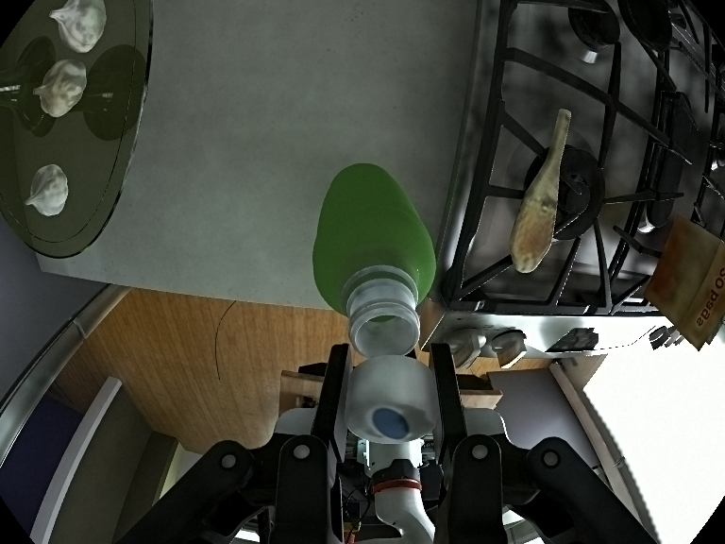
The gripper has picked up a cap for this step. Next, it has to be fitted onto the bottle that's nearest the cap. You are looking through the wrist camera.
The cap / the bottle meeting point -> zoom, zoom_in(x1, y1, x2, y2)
zoom_in(300, 270, 480, 450)
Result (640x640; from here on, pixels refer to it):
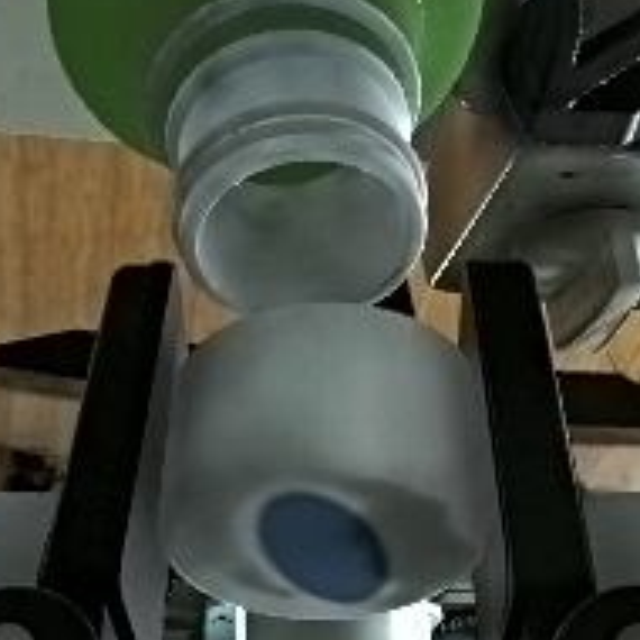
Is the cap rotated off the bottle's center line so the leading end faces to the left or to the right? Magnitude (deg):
right, 5.6°
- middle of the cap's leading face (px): x=324, y=405
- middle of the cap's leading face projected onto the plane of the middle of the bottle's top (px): x=311, y=300
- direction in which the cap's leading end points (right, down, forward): [0.07, -0.50, 0.87]
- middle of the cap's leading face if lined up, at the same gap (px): x=319, y=352
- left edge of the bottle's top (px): x=180, y=261
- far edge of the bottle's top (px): x=316, y=329
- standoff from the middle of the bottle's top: 14.8 mm
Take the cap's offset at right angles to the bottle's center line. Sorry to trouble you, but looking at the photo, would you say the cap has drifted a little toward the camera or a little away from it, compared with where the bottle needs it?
away
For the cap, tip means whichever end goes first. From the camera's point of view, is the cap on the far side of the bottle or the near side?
The far side
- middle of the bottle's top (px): x=304, y=245
